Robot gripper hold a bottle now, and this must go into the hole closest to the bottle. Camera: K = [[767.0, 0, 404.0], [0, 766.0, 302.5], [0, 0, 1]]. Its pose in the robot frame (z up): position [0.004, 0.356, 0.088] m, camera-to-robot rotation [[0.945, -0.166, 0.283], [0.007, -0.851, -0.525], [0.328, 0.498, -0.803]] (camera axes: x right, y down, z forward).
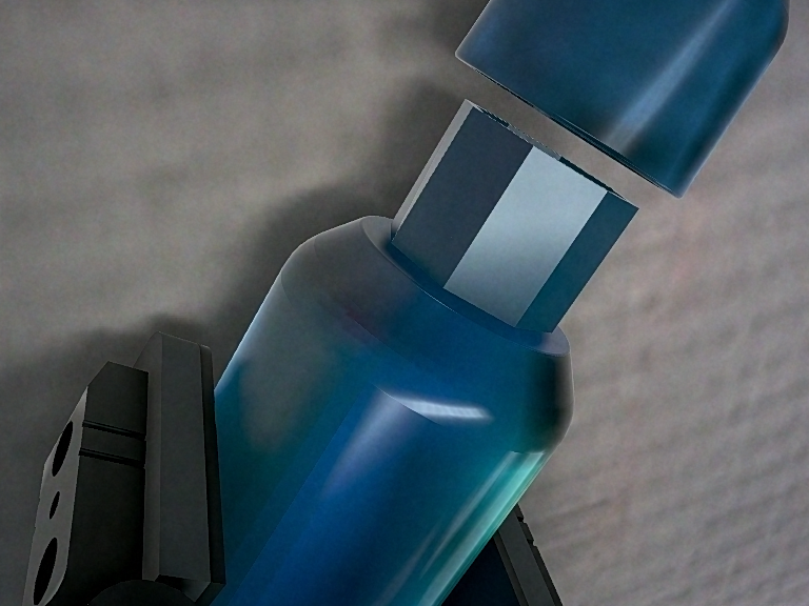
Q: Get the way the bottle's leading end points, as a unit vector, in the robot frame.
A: [0.53, 0.85, -0.01]
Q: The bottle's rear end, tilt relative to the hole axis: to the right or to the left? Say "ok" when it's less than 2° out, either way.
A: ok
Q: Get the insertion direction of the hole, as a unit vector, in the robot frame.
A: [0.54, 0.84, 0.00]
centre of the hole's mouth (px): [566, 127]
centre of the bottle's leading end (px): [550, 151]
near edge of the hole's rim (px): [566, 126]
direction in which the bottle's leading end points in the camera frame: [0.50, -0.82, -0.28]
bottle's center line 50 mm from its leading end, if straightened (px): [332, 478]
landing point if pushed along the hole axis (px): [566, 127]
